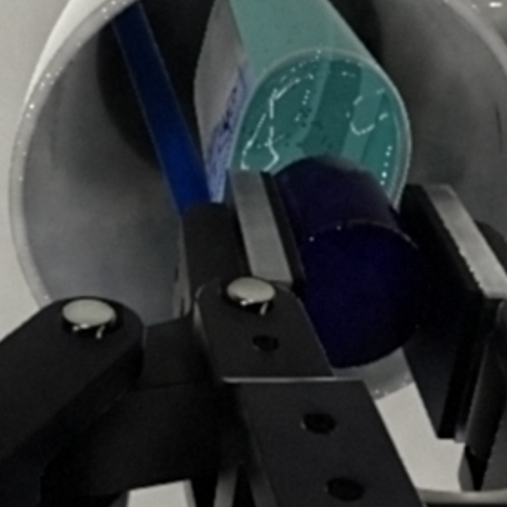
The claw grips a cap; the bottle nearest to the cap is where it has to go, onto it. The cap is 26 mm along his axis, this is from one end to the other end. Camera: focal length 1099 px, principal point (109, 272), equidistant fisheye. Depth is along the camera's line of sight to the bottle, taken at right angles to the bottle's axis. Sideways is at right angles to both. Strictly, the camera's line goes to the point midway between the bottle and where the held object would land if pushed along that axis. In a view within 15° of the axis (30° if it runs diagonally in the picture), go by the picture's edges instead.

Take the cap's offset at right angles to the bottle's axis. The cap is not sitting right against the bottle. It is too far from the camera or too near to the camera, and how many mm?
Too near to the camera, by 4.1 mm.
